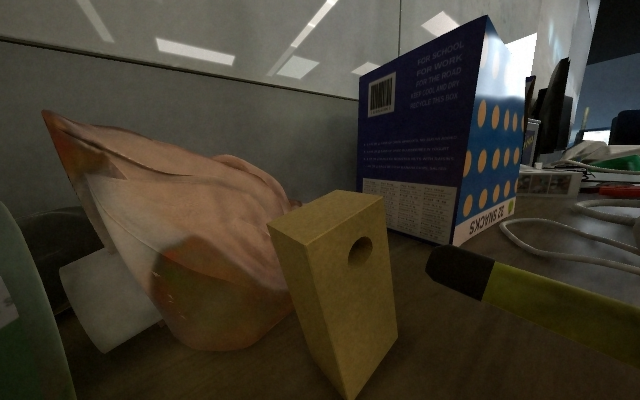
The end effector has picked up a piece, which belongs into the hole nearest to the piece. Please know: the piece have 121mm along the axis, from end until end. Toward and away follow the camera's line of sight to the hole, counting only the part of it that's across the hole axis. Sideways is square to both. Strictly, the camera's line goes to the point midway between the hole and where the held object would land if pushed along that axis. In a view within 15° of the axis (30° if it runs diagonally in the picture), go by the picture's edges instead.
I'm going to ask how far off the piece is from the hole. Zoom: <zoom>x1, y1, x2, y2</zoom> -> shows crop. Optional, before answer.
<zoom>250, 10, 640, 400</zoom>
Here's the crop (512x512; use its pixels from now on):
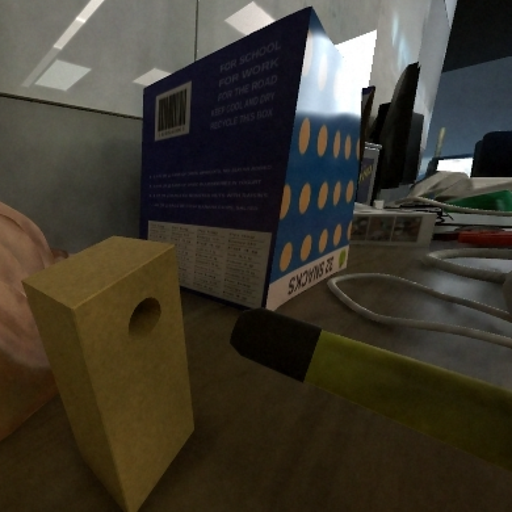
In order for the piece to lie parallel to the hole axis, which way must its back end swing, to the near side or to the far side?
Near side
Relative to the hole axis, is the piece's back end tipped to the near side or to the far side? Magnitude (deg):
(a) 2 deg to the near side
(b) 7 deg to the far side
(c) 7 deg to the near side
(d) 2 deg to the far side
b
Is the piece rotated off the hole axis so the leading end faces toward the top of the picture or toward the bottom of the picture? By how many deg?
Up, 4 deg
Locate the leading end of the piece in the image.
(238, 326)
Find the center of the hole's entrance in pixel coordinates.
(145, 318)
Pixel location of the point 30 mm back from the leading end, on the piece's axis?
(452, 414)
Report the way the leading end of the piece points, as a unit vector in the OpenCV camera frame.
[-0.68, -0.24, 0.69]
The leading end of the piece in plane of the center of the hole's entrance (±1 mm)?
No
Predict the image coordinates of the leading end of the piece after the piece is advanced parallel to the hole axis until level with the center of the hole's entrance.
(151, 296)
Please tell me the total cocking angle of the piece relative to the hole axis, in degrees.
8 deg
